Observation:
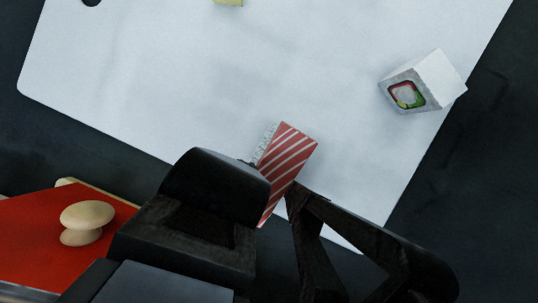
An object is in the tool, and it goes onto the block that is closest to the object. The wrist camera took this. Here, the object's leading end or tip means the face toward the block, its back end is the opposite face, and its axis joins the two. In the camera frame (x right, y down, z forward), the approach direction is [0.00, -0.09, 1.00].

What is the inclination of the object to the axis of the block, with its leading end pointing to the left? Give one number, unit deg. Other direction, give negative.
2

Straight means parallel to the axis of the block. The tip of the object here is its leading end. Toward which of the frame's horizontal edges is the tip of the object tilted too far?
Toward the top edge

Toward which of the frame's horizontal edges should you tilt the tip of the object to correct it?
Toward the bottom edge
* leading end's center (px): [270, 174]
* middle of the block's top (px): [270, 171]
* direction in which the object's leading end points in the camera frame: [-0.04, -0.34, 0.94]

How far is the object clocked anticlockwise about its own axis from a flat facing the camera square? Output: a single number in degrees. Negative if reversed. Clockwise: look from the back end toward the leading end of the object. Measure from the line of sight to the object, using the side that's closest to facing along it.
-34

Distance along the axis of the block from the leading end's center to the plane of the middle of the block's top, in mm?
Can't tell exactly when looking along the axis: roughly 9 to 23 mm. A side view would settle it.
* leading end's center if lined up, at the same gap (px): [270, 174]
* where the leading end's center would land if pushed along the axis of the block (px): [270, 171]
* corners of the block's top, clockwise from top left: [271, 119], [313, 144], [268, 219], [228, 197]
